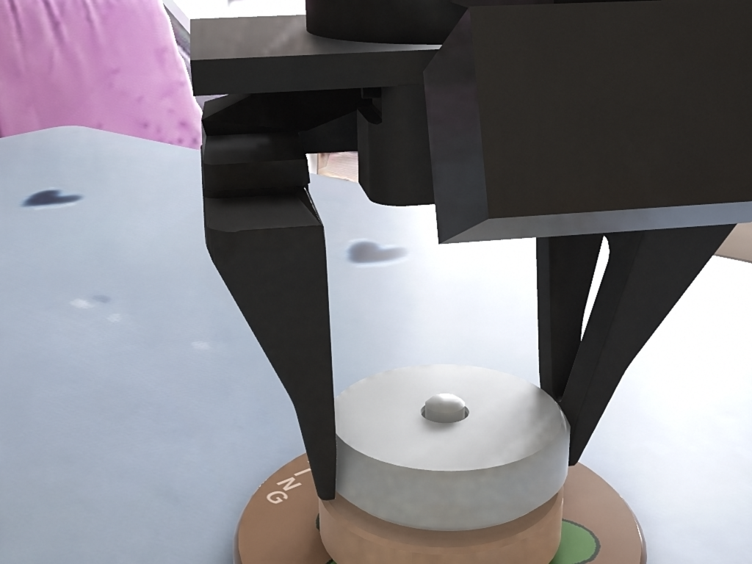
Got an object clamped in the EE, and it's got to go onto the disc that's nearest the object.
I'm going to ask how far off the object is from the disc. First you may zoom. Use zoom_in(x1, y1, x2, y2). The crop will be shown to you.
zoom_in(190, 104, 650, 564)
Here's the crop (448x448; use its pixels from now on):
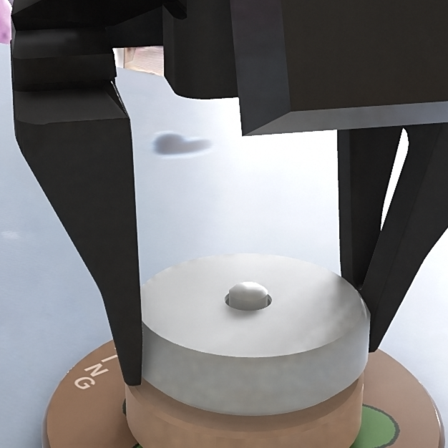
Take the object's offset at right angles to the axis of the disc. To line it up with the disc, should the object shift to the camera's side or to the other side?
the camera's side
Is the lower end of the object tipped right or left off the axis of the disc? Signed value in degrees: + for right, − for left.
0.3
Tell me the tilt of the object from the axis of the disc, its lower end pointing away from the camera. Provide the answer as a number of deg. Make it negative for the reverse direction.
-1.2
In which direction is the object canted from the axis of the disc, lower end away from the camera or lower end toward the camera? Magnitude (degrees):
toward, 1.2°
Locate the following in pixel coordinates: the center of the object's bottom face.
x=247, y=355
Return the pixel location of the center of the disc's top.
x=243, y=362
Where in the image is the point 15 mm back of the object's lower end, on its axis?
x=248, y=299
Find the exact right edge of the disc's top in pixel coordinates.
x=364, y=365
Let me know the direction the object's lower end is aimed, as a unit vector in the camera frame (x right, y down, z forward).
[0.02, 0.94, 0.34]
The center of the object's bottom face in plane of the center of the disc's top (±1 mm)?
yes
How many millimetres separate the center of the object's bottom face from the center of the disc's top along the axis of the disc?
0.7 mm
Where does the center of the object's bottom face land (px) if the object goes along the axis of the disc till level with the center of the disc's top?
x=247, y=358
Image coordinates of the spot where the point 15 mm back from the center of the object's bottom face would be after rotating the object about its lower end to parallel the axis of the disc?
x=248, y=300
